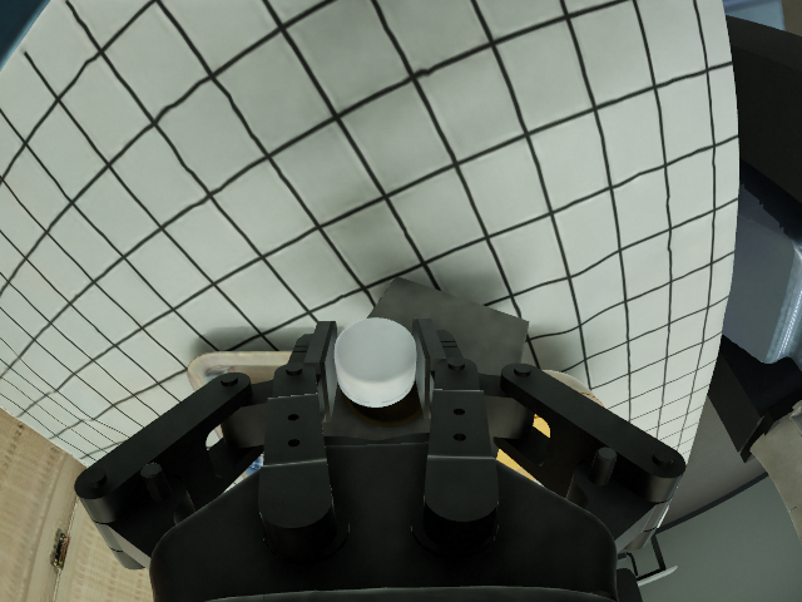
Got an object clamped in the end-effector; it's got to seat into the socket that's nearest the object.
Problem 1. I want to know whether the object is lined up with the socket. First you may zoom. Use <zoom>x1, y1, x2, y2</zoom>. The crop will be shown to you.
<zoom>280, 280, 490, 490</zoom>
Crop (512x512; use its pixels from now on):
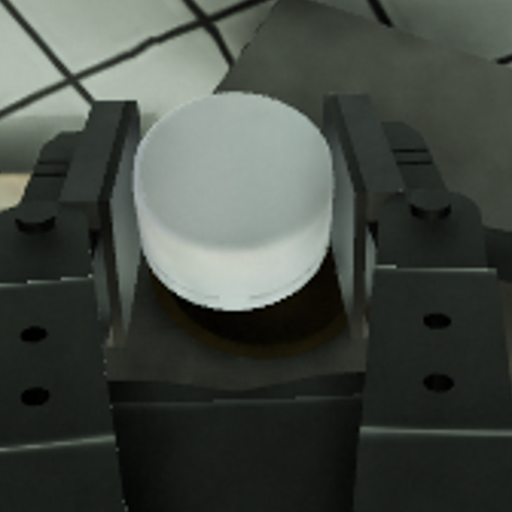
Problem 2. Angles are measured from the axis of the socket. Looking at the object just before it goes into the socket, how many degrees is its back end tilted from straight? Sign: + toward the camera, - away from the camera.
+7°
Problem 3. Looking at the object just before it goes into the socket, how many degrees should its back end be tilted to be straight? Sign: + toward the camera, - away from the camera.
-7°
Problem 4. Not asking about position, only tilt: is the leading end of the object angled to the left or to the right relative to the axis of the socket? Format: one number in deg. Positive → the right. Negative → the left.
5
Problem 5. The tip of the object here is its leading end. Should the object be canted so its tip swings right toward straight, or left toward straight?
Left
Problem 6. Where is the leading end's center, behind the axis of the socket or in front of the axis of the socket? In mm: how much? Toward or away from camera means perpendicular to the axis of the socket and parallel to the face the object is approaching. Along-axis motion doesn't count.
2.8 mm in front
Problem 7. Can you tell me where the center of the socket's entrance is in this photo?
(259,265)
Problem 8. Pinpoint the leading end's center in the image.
(235,227)
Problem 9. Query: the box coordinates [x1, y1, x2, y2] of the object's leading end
[140, 152, 329, 310]
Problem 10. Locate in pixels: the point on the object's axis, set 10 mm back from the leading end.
(233,191)
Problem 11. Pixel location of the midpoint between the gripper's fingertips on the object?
(233,170)
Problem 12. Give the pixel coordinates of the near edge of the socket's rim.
(249,344)
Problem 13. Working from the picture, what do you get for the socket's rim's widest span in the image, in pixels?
190
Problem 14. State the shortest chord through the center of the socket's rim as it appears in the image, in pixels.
150
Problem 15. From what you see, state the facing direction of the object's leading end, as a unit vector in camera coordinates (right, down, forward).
[-0.03, 0.69, 0.73]
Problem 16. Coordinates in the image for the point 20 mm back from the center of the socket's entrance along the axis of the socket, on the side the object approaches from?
(270,190)
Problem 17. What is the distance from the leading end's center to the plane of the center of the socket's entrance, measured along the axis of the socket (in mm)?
13.0
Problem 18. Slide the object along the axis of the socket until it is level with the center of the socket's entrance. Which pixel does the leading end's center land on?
(229,274)
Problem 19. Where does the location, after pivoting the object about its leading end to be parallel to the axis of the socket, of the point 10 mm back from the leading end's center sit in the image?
(239,186)
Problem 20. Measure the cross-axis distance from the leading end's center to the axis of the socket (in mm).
5.6
